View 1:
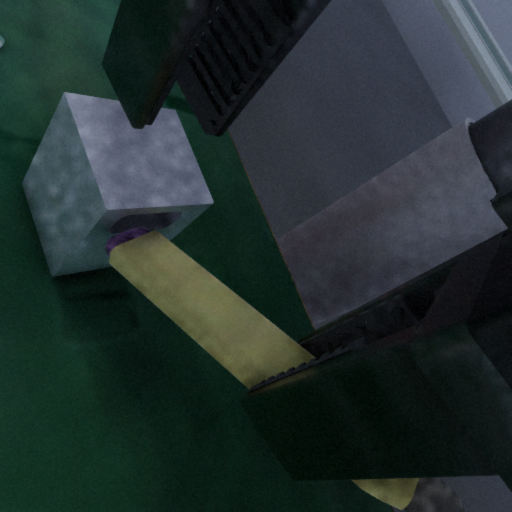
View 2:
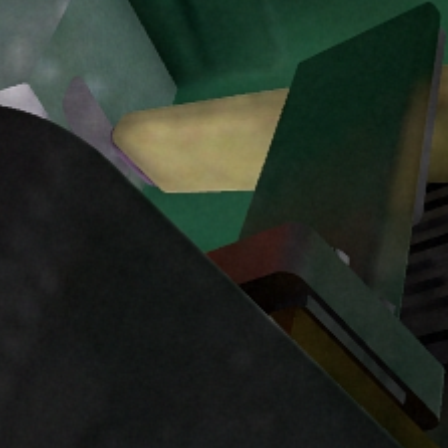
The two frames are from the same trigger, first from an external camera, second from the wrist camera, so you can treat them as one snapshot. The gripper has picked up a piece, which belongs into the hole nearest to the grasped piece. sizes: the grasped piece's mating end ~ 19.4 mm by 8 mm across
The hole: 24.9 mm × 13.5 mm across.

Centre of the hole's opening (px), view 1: x=147, y=222
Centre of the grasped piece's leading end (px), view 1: x=122, y=237
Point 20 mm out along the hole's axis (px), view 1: x=167, y=275
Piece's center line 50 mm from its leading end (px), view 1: x=235, y=332
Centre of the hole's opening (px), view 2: x=97, y=135
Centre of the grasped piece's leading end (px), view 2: x=133, y=154
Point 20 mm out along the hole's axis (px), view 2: x=184, y=110
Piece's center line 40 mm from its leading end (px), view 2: x=256, y=143
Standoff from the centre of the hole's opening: 3.0 mm
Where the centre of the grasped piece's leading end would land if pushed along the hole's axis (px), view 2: x=120, y=157
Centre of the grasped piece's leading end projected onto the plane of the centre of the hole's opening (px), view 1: x=119, y=228

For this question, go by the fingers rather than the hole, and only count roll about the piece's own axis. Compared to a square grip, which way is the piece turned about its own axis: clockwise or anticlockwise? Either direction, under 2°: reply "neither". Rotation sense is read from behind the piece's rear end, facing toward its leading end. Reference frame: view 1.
neither

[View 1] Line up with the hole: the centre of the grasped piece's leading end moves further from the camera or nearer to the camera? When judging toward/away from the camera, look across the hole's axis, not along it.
Further

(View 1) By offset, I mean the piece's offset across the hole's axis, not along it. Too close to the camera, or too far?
Too close.

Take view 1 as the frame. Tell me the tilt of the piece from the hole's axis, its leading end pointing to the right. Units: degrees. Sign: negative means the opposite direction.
-25

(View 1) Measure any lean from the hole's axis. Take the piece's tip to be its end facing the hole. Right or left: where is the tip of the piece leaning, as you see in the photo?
left

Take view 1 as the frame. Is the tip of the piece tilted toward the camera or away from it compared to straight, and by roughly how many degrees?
Away from the camera, 19°

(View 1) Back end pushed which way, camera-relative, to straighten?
Away from the camera.

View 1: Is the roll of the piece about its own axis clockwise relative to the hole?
No

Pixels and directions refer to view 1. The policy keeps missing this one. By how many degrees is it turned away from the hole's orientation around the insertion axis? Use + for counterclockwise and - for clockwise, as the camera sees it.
5°
